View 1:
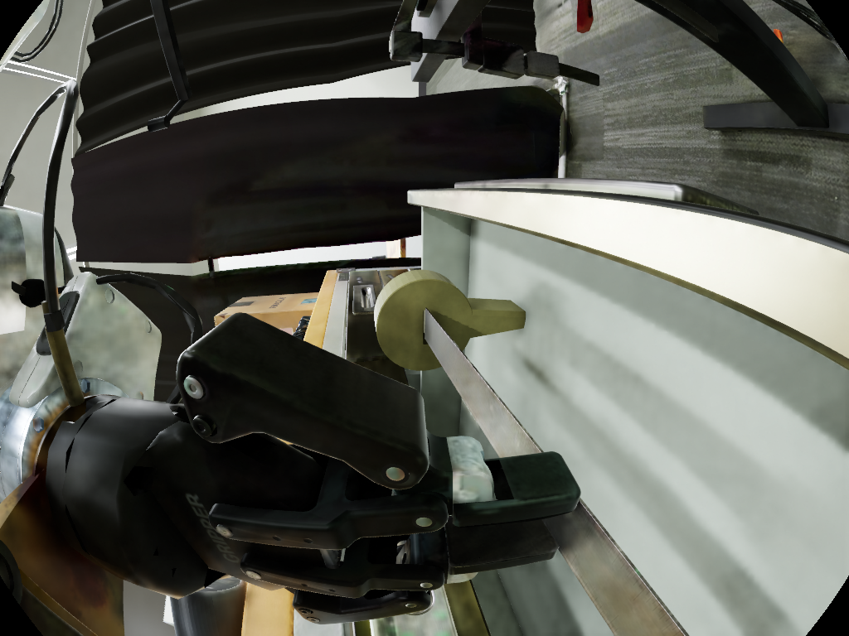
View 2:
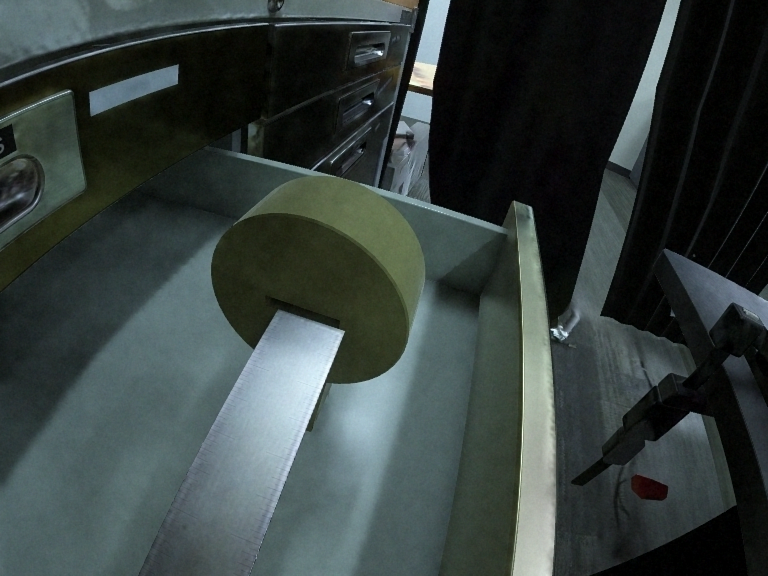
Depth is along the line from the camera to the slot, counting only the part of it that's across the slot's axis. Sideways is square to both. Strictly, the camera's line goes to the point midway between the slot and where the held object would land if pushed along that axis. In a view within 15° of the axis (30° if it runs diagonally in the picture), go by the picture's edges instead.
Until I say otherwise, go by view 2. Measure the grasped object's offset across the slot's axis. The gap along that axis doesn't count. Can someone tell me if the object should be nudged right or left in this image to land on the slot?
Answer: It should be nudged left.
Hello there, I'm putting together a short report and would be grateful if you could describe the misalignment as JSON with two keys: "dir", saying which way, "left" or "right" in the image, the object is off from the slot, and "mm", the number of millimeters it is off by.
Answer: {"dir": "right", "mm": 4.5}
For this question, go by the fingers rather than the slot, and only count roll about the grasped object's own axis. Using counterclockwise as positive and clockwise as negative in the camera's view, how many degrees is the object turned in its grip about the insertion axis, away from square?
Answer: -2°
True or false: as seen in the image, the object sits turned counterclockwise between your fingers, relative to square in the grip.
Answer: False
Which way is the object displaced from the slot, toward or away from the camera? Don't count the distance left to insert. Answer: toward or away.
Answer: toward
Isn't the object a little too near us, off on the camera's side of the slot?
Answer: Yes
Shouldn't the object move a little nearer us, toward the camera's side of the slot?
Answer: No
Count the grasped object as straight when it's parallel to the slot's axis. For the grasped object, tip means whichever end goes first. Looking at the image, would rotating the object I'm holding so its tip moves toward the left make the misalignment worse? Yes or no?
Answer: Yes
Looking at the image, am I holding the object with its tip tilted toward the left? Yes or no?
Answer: Yes
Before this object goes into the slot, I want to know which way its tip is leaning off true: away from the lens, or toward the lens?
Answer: Toward the lens
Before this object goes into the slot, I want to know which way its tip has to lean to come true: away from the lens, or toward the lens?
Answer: Away from the lens
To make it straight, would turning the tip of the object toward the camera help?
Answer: No
